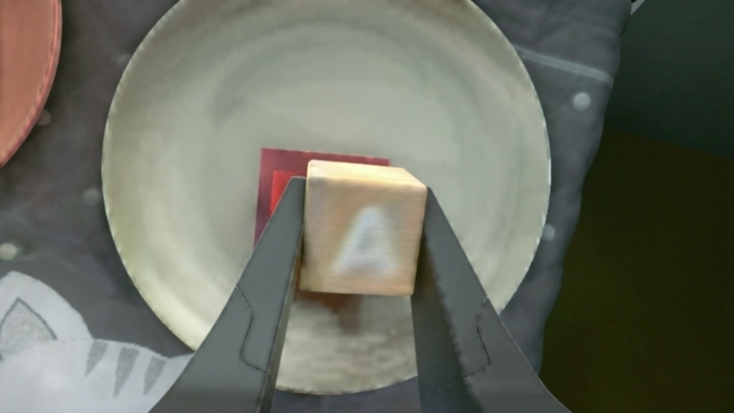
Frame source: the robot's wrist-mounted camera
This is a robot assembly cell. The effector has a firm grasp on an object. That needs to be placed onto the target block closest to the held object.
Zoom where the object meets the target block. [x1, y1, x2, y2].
[220, 10, 520, 310]
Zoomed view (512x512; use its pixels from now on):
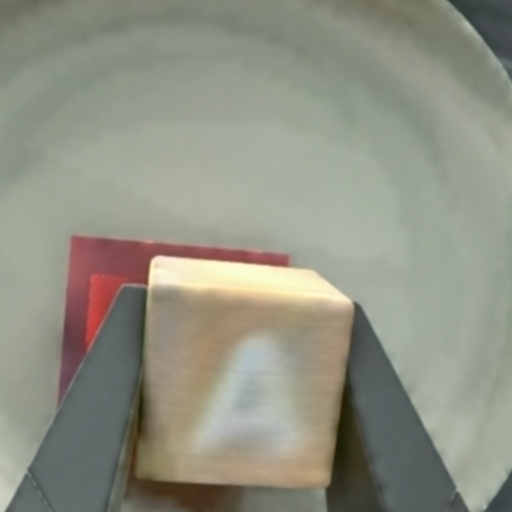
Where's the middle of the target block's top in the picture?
(165, 360)
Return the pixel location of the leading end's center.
(227, 342)
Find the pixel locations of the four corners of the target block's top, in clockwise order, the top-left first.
(90, 273), (252, 287), (238, 447), (77, 434)
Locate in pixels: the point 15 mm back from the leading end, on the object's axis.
(234, 365)
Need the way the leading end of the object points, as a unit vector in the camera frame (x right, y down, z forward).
[-0.11, -0.24, 0.97]
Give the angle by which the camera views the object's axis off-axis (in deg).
15.0
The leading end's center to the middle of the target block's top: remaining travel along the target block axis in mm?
Can't tell exactly when looking along the axis: roughly 0 to 10 mm. A look from the side would settle it.
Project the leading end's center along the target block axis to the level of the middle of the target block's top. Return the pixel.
(226, 341)
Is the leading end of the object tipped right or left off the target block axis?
Left
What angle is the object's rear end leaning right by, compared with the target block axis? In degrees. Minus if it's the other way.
4.3
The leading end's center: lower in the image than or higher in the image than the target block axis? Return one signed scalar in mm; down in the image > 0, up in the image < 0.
-3.6
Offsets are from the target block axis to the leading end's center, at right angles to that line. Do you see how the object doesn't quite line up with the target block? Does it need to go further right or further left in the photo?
It needs to go further left.
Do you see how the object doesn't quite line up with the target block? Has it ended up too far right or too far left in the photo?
It's ended up too far right.
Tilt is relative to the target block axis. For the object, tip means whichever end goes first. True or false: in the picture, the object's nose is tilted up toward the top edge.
True
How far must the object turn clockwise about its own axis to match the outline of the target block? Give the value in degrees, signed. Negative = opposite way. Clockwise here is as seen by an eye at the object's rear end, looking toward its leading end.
-0.5
